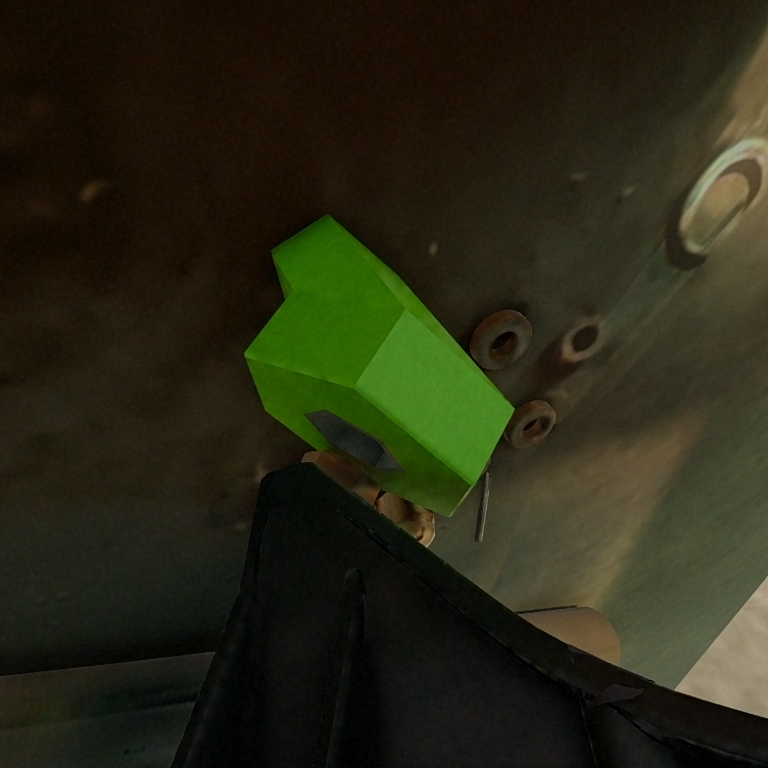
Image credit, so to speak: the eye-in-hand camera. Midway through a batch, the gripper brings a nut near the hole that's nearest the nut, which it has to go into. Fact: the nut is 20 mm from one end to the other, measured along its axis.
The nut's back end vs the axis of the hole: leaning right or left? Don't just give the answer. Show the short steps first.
Leading end at [344, 467]
10 mm back along its center line: [323, 506]
If it were straight, that would be at [320, 504]
The difference has a component of 3.5 px right
At about 4.51 px/mm, that's 3.5 / 4.51 = 0.8 mm
Its back end leans asin(0.8 / 10) = 5° that way, so its leading end points left
Final answer: Right

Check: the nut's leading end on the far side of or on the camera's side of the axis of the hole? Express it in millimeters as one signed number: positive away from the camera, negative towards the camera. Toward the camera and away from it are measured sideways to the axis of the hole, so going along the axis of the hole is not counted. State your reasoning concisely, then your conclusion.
Leading end at [344, 467], hole at [353, 442]
Gap along the axis ≈ 2.5 mm
Pushed straight in, it lands at [350, 458]
Its miss has a component of 14.8 px away from the camera
Scale that way ≈ 1.16 px/mm
Offset = 14.8 / 1.16 = 12.8 mm
Final answer: 12.8

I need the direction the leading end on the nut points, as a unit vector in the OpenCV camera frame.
[0.43, -0.82, 0.38]

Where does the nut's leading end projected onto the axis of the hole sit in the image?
[347, 452]

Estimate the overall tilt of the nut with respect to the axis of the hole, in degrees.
5
